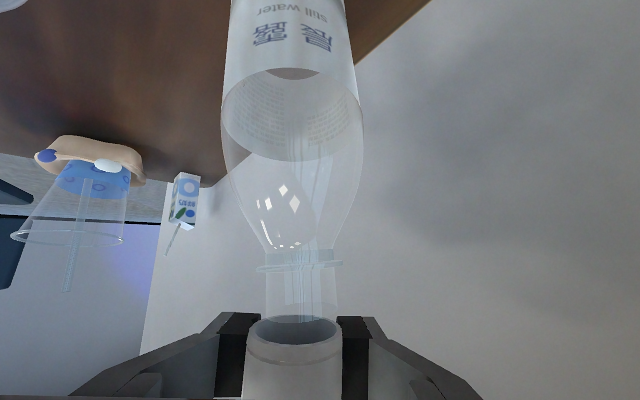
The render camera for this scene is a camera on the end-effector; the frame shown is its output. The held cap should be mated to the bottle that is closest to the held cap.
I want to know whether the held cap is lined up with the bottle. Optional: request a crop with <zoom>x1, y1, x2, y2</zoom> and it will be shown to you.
<zoom>210, 210, 400, 400</zoom>
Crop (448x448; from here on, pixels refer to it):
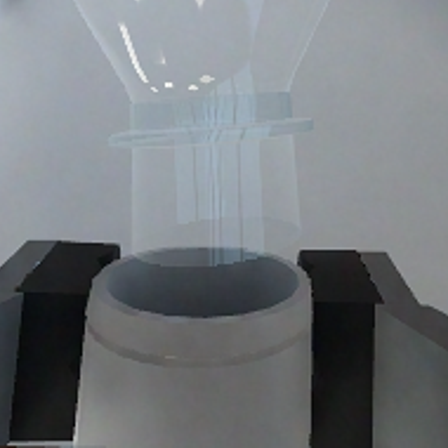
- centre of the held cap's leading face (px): (204, 275)
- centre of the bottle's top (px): (214, 139)
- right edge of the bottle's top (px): (310, 130)
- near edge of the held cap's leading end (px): (203, 325)
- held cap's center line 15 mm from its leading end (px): (196, 403)
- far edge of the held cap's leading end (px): (204, 244)
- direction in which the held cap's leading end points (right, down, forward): [0.03, -0.96, 0.29]
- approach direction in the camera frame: [-0.07, -0.96, 0.28]
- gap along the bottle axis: 18 mm
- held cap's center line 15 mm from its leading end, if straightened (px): (208, 402)
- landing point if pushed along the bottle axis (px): (199, 141)
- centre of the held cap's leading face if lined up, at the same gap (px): (219, 264)

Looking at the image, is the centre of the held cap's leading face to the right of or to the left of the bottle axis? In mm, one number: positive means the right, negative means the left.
-2

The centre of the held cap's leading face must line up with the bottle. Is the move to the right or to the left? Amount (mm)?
right, 2 mm

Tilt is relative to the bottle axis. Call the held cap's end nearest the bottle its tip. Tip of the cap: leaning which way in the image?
Right

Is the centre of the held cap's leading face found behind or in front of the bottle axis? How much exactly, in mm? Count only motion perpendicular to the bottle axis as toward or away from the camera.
Hard to tell from this view: somewhere between 11 mm in front and 15 mm behind. I'd look again from closer, or from another side.
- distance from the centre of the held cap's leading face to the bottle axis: 5 mm
